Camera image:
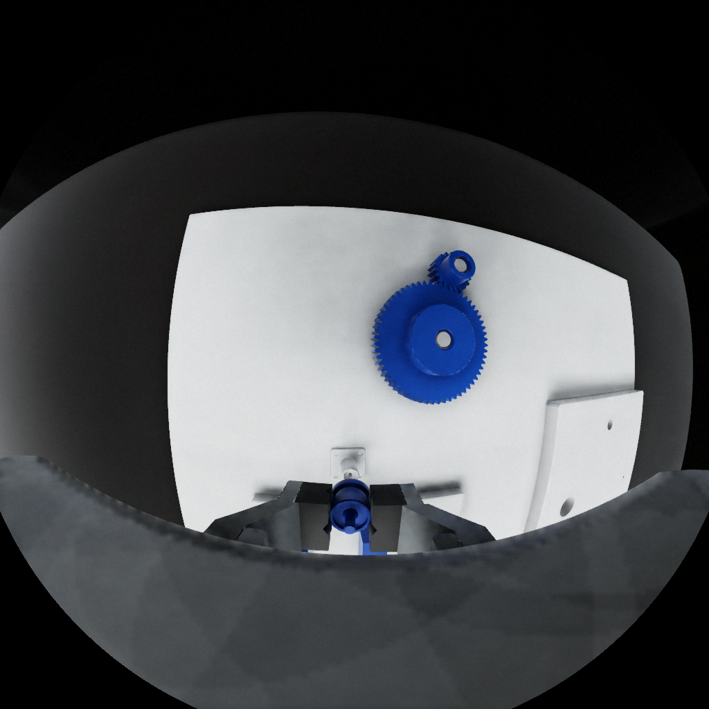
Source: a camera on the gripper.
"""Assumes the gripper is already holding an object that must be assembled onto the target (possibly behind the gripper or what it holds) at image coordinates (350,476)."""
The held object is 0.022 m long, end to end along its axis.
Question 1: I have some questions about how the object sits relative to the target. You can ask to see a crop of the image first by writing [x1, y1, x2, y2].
[270, 430, 400, 560]
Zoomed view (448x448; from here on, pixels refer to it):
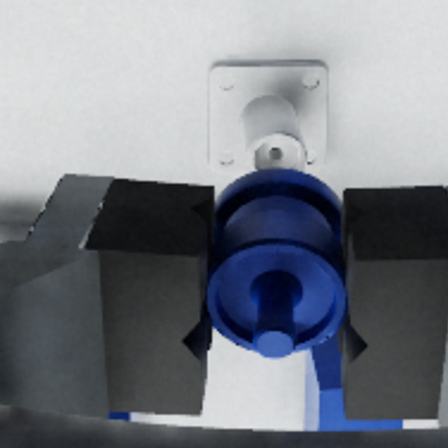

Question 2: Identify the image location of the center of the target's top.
(277, 160)

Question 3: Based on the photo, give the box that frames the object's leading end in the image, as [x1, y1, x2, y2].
[209, 165, 347, 282]

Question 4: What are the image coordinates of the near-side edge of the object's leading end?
(265, 166)

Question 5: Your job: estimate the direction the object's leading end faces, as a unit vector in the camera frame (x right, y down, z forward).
[0.00, 0.03, 1.00]

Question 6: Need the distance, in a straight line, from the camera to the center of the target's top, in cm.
12.6 cm

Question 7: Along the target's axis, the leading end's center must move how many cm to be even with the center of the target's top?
2.6 cm

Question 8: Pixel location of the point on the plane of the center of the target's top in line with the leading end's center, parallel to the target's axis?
(260, 135)

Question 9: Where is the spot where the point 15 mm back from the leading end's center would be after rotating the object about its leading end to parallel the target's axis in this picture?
(292, 298)

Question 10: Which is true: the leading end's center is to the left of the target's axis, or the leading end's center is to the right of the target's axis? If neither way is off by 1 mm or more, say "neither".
left

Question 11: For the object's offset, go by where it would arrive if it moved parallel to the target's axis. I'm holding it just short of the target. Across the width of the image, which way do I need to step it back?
To the right.

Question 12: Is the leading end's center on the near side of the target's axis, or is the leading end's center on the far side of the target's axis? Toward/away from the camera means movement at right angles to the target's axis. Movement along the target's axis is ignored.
near side

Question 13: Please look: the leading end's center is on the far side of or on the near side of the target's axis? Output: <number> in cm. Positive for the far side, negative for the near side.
-0.4

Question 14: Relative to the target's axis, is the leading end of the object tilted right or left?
right

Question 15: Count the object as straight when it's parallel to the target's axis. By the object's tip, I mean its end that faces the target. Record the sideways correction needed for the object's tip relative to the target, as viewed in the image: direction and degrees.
Left, 6°
